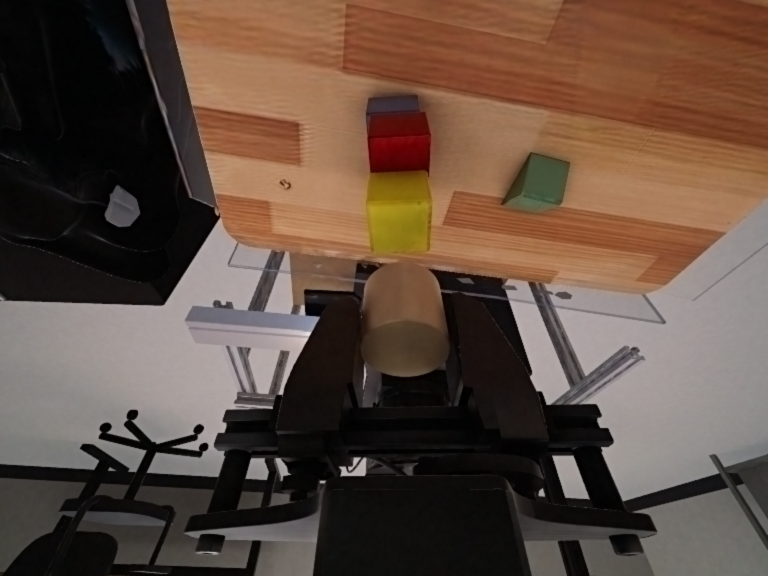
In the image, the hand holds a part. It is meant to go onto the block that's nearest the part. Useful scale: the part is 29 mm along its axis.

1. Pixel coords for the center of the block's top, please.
(399, 230)
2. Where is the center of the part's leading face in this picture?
(401, 291)
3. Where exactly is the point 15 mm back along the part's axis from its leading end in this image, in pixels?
(403, 319)
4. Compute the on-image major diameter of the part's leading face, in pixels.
75
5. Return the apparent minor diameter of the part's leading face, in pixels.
57
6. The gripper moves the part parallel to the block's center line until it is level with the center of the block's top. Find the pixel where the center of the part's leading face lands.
(400, 234)
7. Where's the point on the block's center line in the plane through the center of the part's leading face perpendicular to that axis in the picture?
(400, 287)
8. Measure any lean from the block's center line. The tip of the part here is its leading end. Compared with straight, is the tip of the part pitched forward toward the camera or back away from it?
The tip is pitched back away from the camera.
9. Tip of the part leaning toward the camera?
No
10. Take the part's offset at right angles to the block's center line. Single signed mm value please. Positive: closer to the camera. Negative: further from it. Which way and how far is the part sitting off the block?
-3
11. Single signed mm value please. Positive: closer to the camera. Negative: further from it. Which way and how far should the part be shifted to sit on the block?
3
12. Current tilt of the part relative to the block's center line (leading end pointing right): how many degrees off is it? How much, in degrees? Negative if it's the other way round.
-1
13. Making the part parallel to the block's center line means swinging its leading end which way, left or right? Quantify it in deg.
1° right
